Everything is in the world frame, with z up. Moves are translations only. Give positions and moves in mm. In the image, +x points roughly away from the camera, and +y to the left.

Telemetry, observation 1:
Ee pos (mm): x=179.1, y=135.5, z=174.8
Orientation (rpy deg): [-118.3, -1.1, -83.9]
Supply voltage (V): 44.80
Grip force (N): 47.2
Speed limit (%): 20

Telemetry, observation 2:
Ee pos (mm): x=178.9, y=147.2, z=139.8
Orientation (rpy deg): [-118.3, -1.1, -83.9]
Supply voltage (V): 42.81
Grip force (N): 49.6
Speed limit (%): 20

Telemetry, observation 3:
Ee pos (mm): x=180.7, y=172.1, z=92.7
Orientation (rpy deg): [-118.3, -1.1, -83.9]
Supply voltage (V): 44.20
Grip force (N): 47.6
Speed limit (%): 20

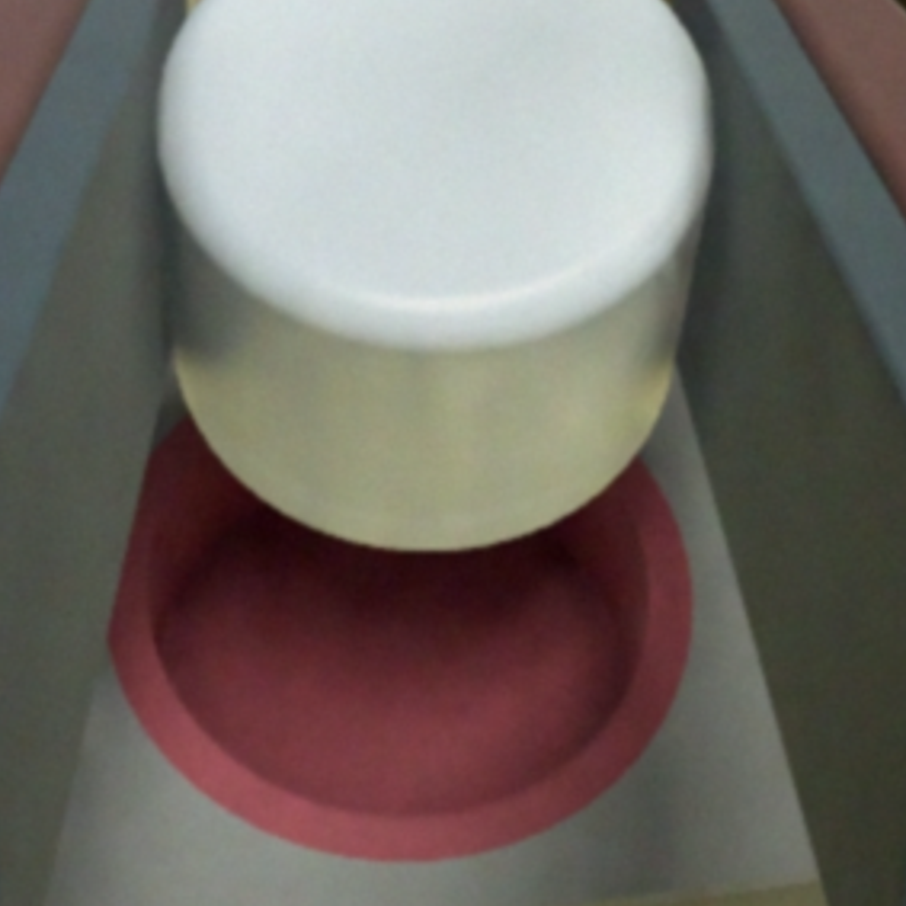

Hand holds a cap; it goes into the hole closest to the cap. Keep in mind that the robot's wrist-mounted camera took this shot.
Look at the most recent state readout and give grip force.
47.6 N
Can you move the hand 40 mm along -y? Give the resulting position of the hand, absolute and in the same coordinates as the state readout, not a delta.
x=180.7, y=132.1, z=92.7
